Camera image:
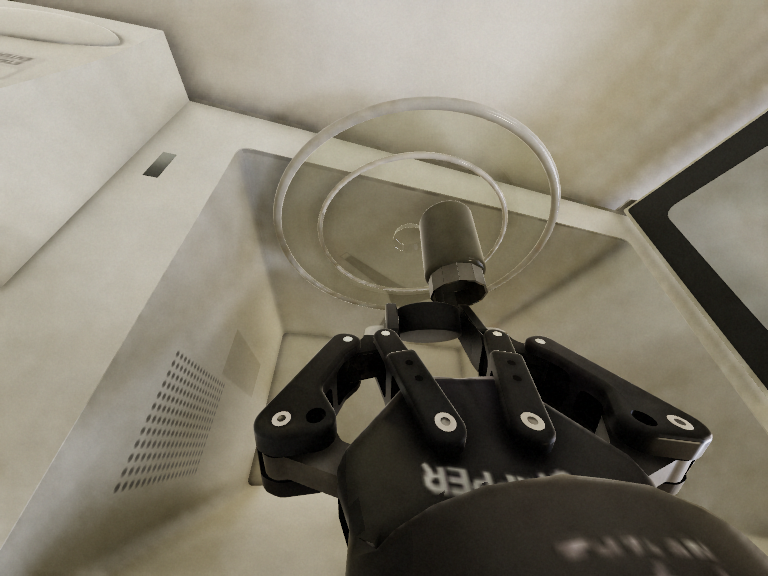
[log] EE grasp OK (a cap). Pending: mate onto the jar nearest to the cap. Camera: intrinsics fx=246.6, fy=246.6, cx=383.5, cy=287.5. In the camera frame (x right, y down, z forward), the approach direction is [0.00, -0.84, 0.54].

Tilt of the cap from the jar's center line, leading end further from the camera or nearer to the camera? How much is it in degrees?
Nearer, 8.8°

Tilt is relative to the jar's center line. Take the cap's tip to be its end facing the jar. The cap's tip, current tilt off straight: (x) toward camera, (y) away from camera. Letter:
x

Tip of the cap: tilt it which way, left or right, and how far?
2.9° to the left

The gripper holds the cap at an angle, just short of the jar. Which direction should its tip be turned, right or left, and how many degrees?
Left, 2.9 degrees

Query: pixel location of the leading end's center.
(426, 311)

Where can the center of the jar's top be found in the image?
(458, 295)

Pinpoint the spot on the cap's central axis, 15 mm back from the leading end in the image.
(427, 333)

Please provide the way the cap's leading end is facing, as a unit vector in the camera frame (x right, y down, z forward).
[0.01, -0.92, 0.40]

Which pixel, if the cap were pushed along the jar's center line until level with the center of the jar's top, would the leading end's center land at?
(425, 301)

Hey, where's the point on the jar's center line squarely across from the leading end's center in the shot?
(460, 306)

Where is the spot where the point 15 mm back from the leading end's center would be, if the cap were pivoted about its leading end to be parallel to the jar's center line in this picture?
(428, 332)
